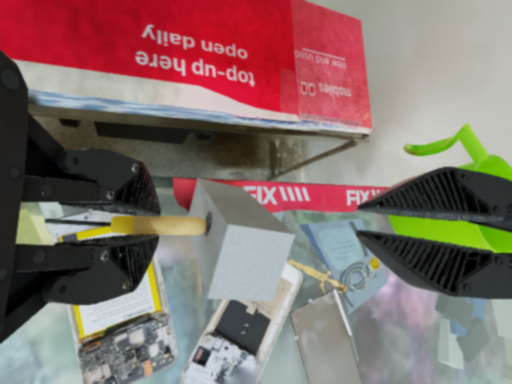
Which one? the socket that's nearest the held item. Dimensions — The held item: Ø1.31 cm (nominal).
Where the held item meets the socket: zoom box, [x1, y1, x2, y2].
[130, 170, 230, 270]
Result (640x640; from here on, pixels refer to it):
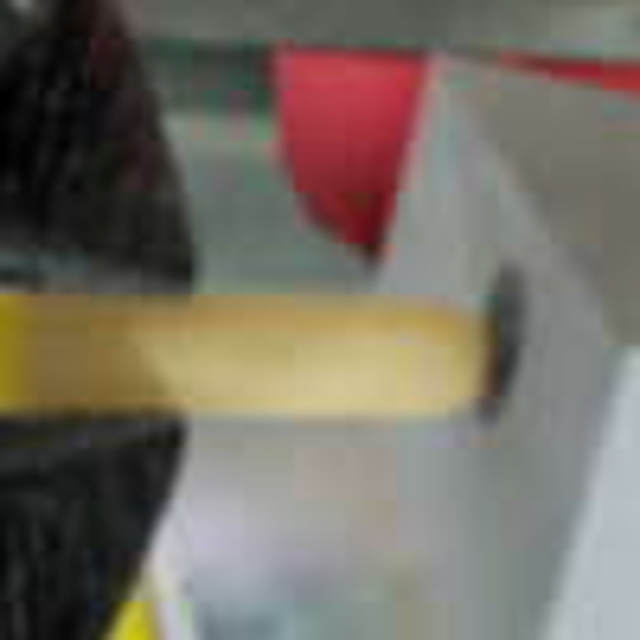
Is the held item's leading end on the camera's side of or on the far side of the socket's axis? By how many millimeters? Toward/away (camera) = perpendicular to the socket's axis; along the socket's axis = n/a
Can't tell exactly from this view: probably between 12.0 mm to the camera's side and 0.0 mm. A closer look or another angle would help.
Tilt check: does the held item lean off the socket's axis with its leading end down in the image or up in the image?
up
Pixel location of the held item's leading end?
(474, 359)
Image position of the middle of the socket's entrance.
(498, 342)
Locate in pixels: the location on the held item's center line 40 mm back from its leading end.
(110, 353)
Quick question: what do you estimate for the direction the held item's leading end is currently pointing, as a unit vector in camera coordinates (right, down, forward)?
[0.88, 0.07, 0.47]
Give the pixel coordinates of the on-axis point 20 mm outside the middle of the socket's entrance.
(329, 317)
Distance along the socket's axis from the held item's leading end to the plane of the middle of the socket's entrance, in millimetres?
3.0 mm
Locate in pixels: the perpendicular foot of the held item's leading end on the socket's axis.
(474, 339)
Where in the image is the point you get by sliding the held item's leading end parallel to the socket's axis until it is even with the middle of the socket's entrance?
(499, 363)
